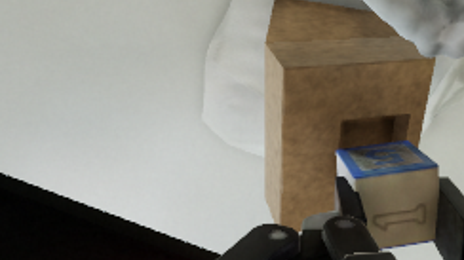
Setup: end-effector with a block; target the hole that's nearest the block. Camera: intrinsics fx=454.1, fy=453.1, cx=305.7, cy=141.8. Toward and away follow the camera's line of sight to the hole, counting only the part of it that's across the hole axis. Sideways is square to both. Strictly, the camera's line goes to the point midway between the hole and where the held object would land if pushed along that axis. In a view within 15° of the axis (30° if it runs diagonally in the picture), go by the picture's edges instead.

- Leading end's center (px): (373, 178)
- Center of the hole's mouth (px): (372, 149)
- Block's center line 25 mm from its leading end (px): (393, 204)
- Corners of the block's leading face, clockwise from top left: (335, 149), (408, 139), (409, 206), (340, 216)
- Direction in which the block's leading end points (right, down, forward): [-0.14, -0.29, 0.95]
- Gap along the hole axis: 13 mm
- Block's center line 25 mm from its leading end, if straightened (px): (402, 216)
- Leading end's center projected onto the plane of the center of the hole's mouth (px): (361, 162)
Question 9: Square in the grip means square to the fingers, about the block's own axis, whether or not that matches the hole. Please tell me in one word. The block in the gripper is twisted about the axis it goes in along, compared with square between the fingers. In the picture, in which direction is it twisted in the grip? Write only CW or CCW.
CCW
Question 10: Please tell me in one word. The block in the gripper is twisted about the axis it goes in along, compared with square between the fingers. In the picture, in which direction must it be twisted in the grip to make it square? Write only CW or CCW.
CW
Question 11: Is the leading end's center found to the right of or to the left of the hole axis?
Left
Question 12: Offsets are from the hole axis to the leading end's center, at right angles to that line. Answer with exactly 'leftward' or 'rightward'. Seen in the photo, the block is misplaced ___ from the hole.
leftward
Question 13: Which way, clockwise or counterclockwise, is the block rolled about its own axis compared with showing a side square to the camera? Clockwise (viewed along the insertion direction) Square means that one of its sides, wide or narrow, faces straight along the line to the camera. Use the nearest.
Clockwise
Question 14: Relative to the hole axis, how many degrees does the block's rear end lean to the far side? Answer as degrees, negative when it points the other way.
-16.0
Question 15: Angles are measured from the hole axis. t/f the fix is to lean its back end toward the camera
false
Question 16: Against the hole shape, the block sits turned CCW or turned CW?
CCW
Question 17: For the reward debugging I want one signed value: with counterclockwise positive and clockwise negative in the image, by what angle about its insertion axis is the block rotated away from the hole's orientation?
5.0°
